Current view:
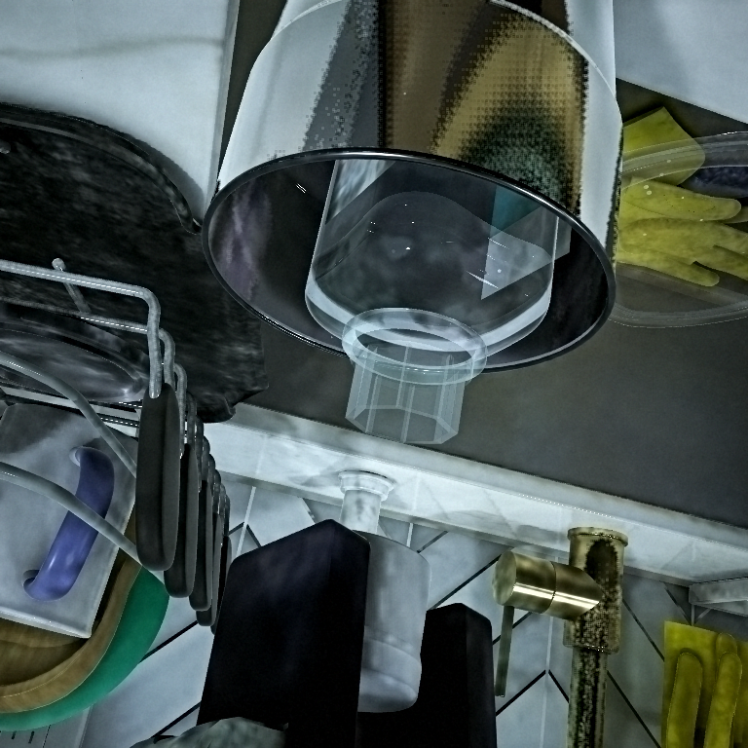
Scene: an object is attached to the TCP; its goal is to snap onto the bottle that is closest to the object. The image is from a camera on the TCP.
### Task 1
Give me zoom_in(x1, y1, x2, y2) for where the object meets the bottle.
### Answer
zoom_in(210, 390, 480, 660)
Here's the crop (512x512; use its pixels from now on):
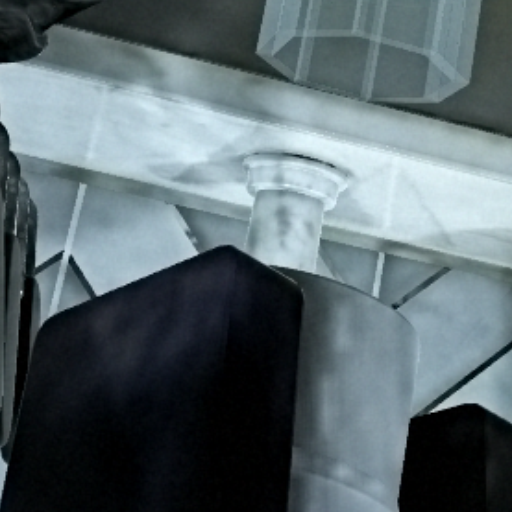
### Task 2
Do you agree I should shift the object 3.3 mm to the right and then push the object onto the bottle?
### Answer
Not yet. Tilt the object's back end 12 degrees away from the viewer, pivoting on its leading end. Then make that move, and guide it straight on.
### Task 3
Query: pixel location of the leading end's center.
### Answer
[275, 323]
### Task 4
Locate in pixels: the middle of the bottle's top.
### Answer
[361, 68]
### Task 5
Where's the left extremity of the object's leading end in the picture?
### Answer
[132, 297]
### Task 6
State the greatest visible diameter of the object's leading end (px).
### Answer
293
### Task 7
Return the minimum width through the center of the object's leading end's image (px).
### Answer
109
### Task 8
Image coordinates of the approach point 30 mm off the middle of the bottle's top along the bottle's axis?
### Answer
[299, 431]
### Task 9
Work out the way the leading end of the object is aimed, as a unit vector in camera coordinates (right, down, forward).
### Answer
[0.16, -0.81, 0.57]
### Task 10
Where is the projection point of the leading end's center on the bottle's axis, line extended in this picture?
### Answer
[317, 330]
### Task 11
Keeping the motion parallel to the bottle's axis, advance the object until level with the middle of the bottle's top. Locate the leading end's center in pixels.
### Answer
[322, 63]
